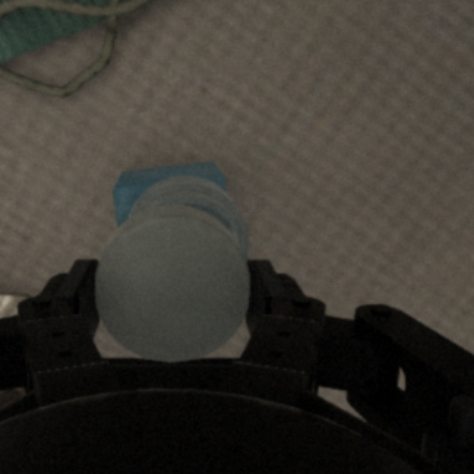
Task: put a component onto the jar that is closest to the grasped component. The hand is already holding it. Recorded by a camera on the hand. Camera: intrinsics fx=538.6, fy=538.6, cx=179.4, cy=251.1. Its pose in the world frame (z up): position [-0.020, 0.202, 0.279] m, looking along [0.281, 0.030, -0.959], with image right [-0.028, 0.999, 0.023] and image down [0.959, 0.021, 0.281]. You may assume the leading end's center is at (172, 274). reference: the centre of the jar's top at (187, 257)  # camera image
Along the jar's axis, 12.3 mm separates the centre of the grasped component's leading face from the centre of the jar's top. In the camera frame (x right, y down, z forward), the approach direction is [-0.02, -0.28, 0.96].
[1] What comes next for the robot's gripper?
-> Move the component 0.0059 m right and 0.0019 m closer to the camera. Then guide it straight on.
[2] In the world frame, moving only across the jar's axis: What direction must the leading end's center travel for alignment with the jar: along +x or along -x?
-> -x
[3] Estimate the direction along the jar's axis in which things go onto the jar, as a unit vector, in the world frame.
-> [0.00, 0.00, -1.00]
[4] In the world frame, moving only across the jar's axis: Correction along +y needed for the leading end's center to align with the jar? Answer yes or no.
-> Yes
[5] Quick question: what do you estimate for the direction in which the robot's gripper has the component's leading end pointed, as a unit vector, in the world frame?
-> [0.00, 0.00, -1.00]
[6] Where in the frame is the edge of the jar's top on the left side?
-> (126, 262)
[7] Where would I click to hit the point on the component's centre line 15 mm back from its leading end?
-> (172, 289)
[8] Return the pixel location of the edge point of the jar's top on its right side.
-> (248, 253)
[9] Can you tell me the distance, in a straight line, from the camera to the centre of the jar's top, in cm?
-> 20.0 cm
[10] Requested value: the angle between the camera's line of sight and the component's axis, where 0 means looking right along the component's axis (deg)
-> 19°
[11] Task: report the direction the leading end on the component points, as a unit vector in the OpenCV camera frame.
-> [-0.02, -0.28, 0.96]
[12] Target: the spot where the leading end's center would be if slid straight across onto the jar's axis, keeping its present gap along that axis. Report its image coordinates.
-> (188, 268)
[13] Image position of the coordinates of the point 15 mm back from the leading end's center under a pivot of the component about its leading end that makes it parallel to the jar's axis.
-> (172, 289)
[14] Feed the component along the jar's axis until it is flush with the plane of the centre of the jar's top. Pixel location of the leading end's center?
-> (172, 263)
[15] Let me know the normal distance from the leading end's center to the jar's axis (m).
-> 0.0062 m
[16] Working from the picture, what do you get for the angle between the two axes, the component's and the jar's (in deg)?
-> 0°
